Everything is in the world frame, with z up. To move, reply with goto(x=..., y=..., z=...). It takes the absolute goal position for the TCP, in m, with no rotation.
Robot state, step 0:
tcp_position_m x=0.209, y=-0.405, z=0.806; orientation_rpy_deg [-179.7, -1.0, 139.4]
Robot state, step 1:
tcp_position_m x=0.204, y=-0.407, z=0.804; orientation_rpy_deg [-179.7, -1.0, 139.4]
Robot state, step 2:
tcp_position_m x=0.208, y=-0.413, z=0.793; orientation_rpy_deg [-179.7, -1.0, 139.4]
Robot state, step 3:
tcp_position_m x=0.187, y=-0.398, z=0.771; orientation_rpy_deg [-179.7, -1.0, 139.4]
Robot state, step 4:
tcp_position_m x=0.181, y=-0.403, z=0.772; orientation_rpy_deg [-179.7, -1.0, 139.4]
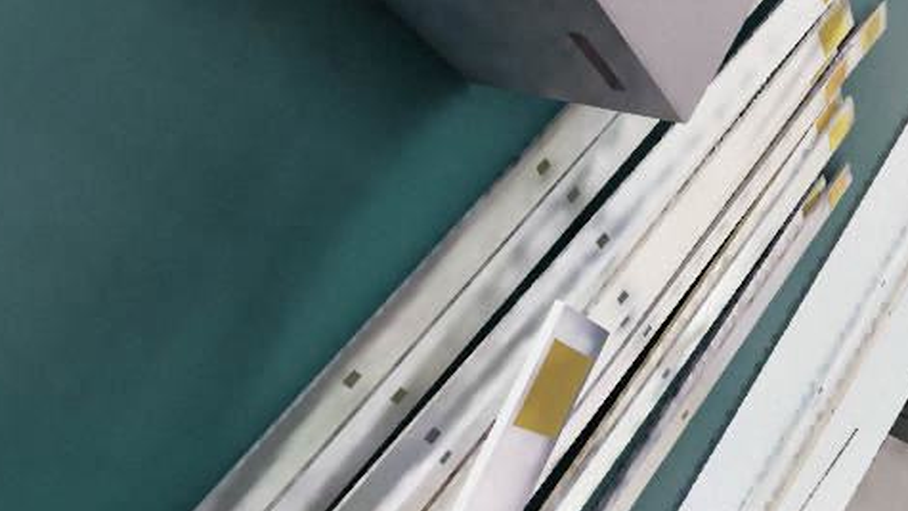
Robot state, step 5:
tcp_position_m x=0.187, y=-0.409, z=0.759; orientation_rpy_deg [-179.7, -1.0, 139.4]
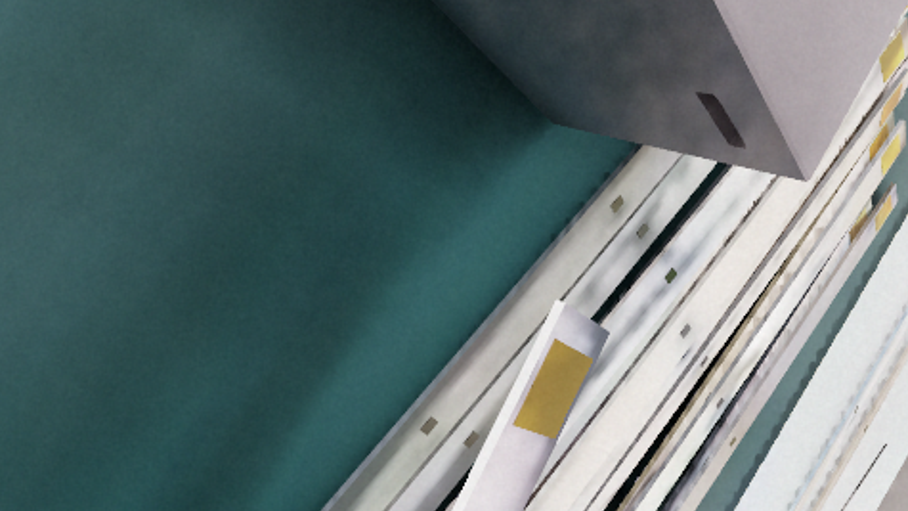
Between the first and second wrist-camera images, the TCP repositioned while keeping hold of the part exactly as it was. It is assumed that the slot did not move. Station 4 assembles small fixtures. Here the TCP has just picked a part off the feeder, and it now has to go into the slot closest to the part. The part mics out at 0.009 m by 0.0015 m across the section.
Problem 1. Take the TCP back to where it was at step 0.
goto(x=0.209, y=-0.405, z=0.806)
